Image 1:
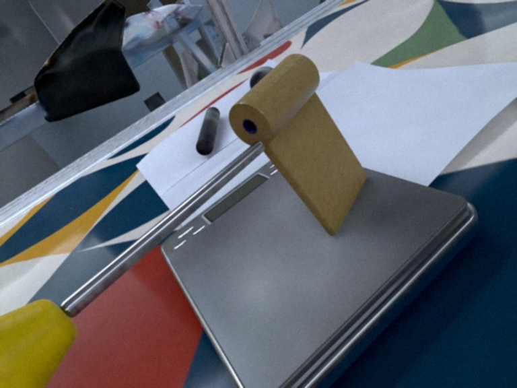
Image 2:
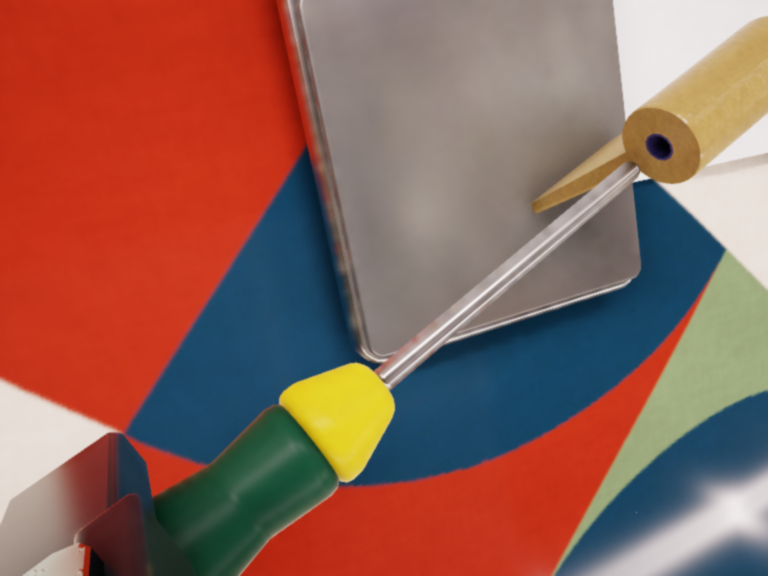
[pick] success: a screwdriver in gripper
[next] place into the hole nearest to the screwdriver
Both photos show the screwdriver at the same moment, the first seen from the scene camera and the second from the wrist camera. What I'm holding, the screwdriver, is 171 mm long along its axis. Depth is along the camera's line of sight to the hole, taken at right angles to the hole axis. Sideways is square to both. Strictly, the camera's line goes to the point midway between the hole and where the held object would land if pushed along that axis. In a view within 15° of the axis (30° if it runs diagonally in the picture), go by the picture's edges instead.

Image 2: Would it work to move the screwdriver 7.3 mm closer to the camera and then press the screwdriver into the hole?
Not yet. Tilt the screwdriver's back end 6.1° farther from the camera, pivoting on its leading end. Then make that move, and guide it straight in.
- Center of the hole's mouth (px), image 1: (249, 126)
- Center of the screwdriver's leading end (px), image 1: (261, 145)
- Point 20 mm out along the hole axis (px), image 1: (215, 161)
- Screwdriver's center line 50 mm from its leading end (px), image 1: (151, 238)
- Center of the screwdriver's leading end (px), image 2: (633, 168)
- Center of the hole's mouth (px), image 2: (659, 147)
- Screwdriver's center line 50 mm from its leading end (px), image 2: (476, 300)
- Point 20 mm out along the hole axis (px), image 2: (593, 200)
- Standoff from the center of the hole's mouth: 2.1 mm
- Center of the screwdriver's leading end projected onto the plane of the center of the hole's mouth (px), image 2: (639, 163)
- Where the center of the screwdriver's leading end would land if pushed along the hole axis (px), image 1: (264, 141)
